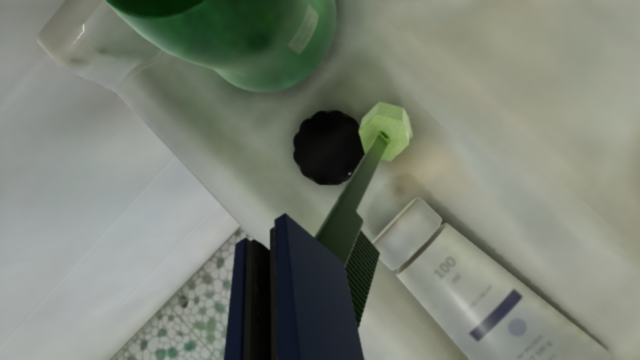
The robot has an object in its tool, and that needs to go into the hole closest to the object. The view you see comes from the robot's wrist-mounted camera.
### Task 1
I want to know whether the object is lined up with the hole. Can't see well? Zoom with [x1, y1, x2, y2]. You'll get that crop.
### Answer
[340, 90, 440, 190]
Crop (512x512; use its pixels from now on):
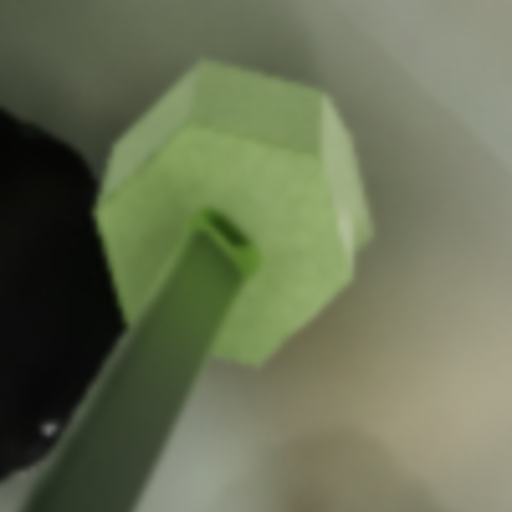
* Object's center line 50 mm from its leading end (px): [156, 365]
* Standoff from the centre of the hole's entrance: 0.6 mm
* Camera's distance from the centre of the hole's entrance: 32.2 cm
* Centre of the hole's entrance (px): [222, 246]
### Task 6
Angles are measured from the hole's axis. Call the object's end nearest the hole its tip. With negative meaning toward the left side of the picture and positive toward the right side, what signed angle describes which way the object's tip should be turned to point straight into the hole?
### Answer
-4°
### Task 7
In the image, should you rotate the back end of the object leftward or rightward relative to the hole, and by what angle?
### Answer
Rightward, 4°
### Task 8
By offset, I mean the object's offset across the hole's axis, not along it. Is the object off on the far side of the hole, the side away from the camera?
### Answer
Yes
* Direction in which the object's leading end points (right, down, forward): [0.22, -0.28, 0.93]
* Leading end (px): [212, 261]
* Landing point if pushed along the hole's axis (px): [213, 259]
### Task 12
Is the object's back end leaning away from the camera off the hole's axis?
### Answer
No
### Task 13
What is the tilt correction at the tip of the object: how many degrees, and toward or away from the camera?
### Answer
5° toward the camera
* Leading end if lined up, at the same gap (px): [222, 248]
